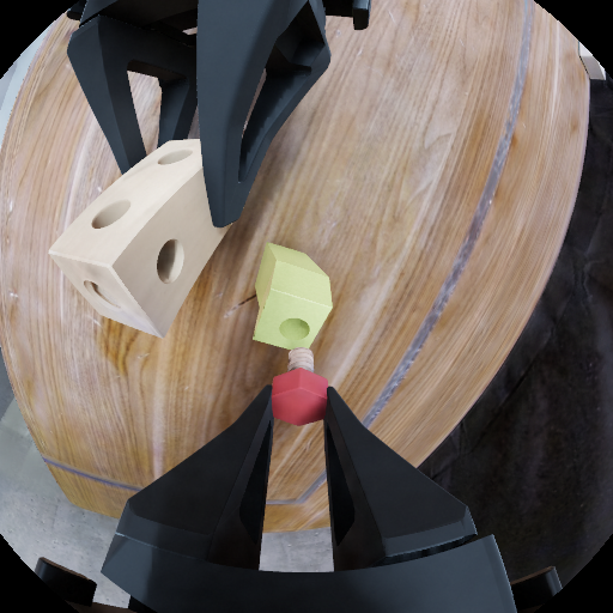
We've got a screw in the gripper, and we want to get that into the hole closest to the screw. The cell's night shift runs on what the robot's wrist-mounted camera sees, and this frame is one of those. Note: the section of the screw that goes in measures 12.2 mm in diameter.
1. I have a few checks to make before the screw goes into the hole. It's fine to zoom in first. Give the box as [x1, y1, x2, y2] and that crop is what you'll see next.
[230, 300, 410, 480]
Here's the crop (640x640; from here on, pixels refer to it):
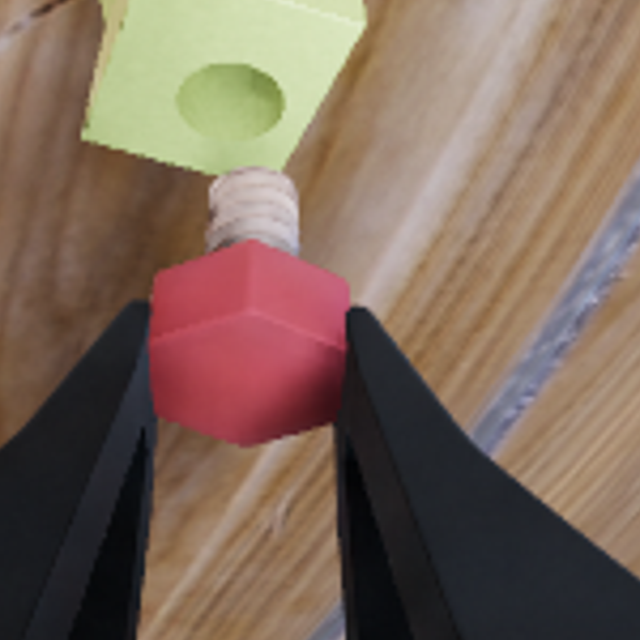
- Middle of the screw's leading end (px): (254, 195)
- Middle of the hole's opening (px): (230, 103)
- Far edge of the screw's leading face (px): (252, 227)
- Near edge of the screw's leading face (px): (256, 161)
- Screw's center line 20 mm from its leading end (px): (250, 302)
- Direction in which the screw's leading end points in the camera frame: [0.00, -0.51, 0.86]
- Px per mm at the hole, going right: 6.6
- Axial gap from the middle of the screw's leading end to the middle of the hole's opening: 18.6 mm
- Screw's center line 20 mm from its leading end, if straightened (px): (250, 316)
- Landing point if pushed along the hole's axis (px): (256, 102)
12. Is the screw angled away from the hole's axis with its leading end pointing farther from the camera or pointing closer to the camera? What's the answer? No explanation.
Farther
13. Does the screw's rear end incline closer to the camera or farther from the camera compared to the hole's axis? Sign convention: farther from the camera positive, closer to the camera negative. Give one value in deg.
-8
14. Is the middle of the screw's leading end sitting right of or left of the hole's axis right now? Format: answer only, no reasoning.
Right
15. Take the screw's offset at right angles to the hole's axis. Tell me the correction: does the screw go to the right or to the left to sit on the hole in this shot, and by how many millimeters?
To the left, 4.0 millimeters
